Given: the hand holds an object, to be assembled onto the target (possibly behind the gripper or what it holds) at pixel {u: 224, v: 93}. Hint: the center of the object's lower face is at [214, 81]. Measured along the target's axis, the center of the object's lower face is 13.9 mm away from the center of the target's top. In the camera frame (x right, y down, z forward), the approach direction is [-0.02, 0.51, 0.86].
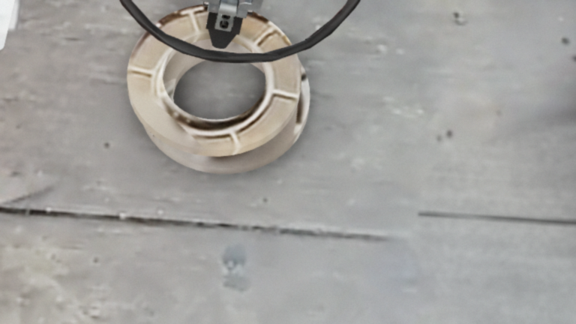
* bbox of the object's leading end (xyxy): [127, 10, 300, 156]
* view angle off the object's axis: 33 degrees
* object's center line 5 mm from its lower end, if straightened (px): [214, 77]
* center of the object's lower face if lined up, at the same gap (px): [224, 81]
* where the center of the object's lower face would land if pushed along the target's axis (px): [214, 94]
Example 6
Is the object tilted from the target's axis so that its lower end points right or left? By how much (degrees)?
1 degree left
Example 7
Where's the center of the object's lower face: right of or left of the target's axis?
left
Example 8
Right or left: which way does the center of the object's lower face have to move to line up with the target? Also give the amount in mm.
5.8 mm right
